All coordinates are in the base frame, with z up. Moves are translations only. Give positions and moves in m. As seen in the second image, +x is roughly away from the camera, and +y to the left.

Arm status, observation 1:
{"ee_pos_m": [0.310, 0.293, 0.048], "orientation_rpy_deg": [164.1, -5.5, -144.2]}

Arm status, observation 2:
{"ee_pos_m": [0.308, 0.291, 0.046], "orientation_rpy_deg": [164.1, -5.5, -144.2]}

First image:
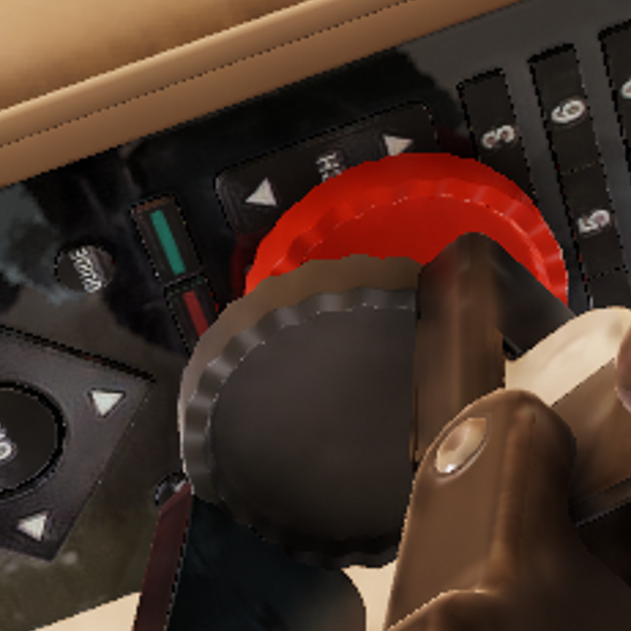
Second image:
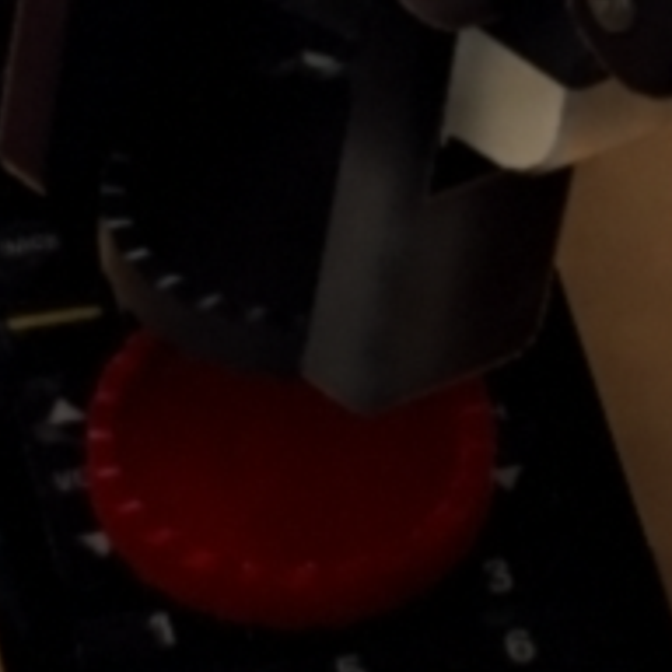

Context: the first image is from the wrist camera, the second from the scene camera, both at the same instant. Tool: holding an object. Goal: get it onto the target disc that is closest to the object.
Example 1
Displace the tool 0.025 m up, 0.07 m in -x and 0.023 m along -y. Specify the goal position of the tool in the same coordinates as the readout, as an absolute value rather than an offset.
[0.238, 0.268, 0.071]

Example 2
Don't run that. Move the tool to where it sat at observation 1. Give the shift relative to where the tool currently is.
[0.002, 0.002, 0.002]

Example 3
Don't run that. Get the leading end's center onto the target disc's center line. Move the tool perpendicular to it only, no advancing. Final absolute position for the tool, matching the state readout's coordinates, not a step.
[0.299, 0.293, 0.046]
